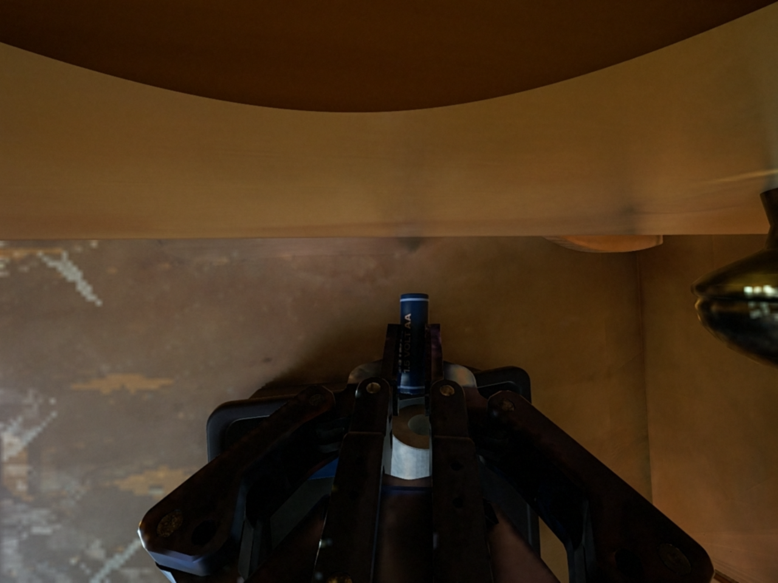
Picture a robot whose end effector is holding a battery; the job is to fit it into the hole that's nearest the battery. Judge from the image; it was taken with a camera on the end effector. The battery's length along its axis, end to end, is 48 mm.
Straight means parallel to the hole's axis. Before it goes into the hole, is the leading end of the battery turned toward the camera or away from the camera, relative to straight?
toward
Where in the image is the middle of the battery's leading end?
[412, 393]
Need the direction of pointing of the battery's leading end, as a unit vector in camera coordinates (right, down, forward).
[-0.02, 1.00, -0.08]
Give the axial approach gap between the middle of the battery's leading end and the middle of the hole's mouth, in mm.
17 mm
